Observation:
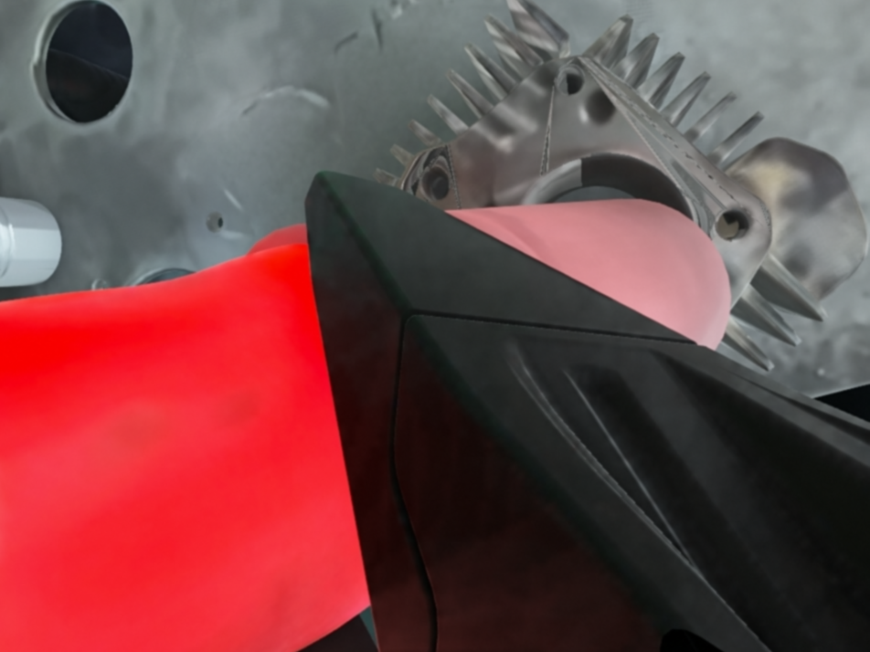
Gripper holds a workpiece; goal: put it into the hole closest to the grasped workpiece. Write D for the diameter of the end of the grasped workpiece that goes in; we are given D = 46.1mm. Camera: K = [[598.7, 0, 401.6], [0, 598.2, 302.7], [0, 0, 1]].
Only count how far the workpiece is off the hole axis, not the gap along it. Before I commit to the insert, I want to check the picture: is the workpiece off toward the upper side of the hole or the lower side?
It's off toward the lower side in the picture.
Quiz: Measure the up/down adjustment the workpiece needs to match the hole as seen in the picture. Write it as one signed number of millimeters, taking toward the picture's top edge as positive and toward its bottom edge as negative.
+13 mm
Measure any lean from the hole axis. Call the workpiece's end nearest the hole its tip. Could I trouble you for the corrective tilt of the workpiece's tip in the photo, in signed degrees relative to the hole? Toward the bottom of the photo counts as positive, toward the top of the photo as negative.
+6°
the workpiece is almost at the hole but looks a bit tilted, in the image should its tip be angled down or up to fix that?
its tip should be angled down.
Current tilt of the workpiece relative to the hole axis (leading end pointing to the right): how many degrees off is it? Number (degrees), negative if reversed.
25
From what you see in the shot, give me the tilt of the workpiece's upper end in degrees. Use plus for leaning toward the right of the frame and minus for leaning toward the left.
-25°
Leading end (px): [624, 295]
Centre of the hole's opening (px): [598, 242]
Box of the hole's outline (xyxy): [511, 156, 693, 327]
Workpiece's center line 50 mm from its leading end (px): [514, 337]
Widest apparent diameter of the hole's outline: 184 px
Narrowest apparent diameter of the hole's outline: 170 px
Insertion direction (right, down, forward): [0.29, -0.07, 0.95]
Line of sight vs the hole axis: 2°
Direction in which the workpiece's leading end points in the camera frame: [0.67, -0.16, 0.73]
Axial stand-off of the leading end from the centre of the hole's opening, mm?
Unclear when looking along the axis: roughly 16 to 35 mm. A look from the side would help.
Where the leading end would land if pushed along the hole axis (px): [620, 291]
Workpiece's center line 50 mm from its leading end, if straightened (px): [644, 312]
